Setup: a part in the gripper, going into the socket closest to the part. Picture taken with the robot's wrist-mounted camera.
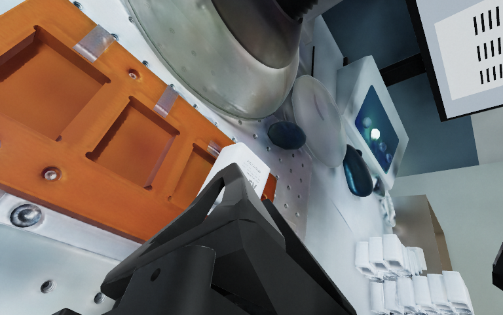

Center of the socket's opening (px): [202, 182]
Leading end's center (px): [224, 187]
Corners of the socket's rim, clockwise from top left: [193, 141], [229, 168], [211, 224], [166, 200]
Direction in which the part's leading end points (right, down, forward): [-0.69, 0.16, 0.70]
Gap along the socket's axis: 14.5 mm
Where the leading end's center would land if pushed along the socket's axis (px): [211, 189]

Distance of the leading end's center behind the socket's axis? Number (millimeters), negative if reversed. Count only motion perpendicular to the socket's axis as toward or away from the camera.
6.6

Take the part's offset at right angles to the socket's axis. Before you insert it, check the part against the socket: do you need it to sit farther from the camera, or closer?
Closer

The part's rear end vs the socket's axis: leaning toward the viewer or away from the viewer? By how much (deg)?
6 degrees toward

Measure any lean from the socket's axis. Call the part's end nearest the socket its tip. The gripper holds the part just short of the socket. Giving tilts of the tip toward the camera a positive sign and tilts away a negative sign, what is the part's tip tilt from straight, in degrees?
-6°

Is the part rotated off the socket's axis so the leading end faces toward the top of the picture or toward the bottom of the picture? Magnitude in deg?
3 degrees up

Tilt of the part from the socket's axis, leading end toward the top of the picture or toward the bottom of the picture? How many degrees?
3 degrees up

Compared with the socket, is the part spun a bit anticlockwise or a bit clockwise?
clockwise

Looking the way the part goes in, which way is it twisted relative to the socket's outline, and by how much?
Clockwise, 4°
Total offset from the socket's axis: 9.3 mm
